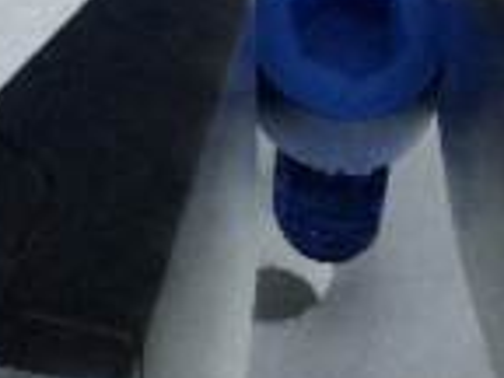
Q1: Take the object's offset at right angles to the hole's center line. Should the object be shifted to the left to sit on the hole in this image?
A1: Yes
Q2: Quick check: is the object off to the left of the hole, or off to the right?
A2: It's off to the right.
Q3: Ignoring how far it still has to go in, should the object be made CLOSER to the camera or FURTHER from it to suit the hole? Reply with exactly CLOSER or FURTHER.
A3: CLOSER
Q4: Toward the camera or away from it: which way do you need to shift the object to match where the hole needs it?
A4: Toward
